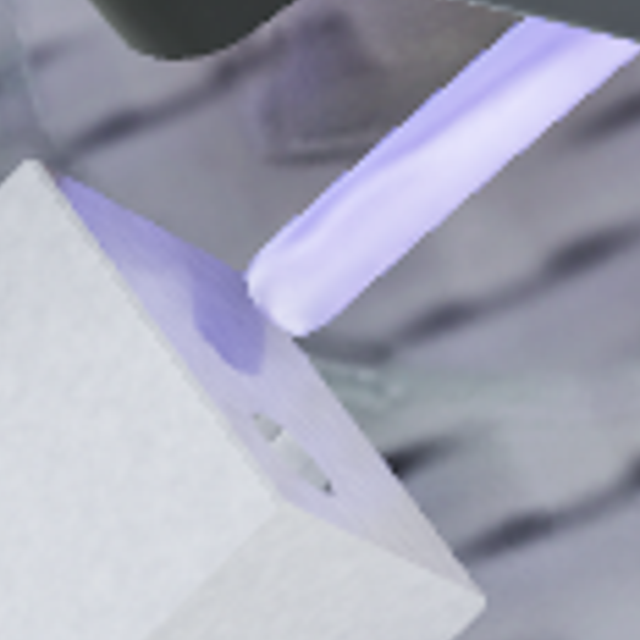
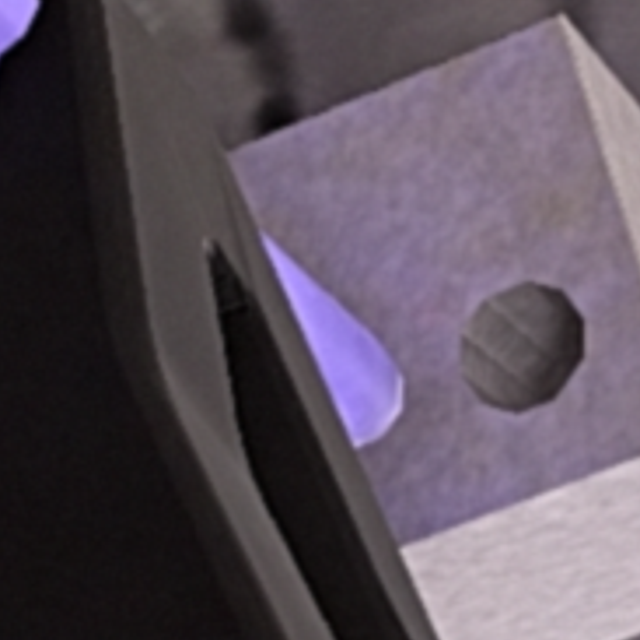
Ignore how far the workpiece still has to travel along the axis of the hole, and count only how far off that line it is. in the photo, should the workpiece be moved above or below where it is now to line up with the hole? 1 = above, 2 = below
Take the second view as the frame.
1
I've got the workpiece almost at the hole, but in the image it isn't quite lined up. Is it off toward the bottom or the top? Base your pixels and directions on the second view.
bottom
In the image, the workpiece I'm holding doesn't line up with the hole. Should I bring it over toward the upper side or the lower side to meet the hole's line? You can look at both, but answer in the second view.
upper
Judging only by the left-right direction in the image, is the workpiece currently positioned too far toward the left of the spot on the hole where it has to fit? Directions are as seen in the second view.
Yes
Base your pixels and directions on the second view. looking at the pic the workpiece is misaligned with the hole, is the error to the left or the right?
to the left
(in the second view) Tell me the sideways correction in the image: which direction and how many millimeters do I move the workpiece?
Right, 8.5 mm
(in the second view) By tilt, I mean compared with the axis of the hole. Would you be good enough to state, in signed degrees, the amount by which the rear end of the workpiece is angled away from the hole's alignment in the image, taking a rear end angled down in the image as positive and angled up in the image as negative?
-6.3°
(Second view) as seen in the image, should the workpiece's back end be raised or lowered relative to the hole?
it should be lowered.
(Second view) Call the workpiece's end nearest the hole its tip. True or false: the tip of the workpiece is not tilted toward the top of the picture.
True
